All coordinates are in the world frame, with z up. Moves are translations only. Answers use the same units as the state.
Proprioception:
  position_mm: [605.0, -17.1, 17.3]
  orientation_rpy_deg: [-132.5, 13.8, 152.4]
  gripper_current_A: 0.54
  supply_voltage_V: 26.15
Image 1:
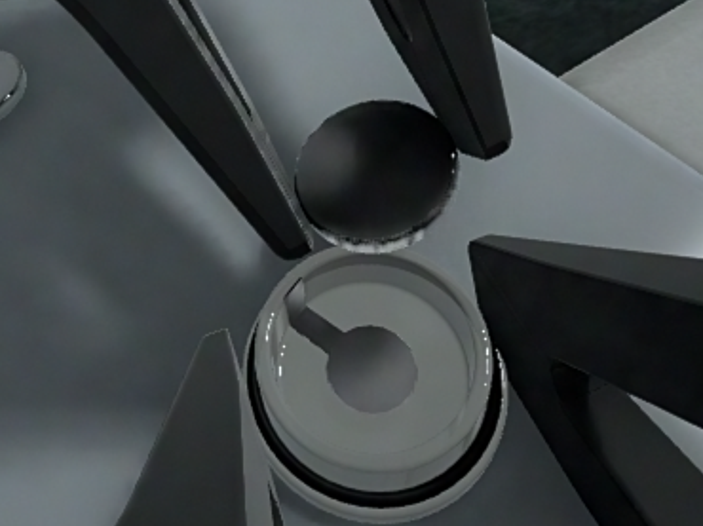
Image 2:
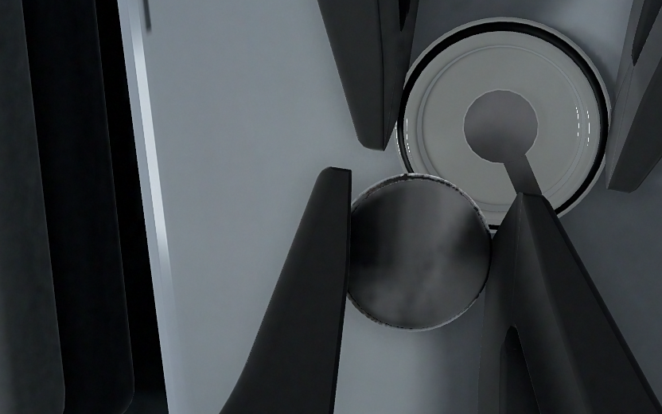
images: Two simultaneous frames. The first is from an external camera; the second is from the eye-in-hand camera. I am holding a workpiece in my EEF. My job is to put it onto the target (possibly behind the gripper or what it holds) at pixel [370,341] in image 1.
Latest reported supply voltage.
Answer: 26.15 V
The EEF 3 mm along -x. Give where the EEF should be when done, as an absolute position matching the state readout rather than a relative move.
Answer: [602.0, -17.1, 17.3]
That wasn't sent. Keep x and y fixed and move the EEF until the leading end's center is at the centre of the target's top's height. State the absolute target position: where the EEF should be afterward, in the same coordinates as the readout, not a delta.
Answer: [605.0, -17.1, 13.4]
